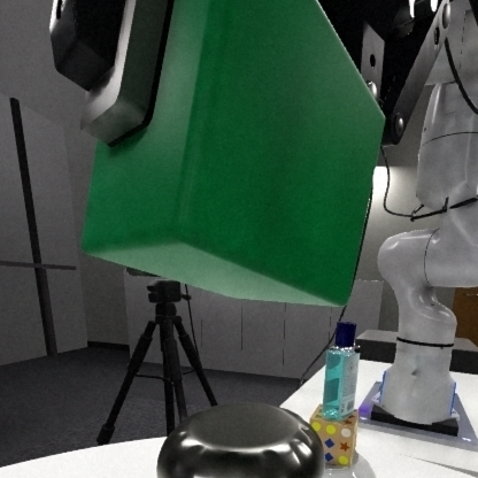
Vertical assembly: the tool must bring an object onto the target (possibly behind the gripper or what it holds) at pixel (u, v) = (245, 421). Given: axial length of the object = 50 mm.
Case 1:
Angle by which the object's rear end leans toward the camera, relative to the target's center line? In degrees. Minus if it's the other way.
-8
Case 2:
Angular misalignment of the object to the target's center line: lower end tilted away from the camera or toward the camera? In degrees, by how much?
Toward, 8 degrees
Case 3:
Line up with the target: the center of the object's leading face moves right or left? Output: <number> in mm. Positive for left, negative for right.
-6.8
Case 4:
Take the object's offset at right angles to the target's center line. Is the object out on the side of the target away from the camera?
Yes
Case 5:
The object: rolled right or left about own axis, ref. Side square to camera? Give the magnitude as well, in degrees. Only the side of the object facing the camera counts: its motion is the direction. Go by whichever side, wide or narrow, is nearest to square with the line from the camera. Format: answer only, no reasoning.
Right, 34 degrees
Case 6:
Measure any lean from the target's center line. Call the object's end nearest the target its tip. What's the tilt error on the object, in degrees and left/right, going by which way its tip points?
10° left
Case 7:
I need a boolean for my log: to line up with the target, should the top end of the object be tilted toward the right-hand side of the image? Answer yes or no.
no
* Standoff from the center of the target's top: 35.0 mm
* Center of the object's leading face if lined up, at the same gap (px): (247, 283)
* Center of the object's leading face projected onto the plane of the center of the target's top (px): (219, 408)
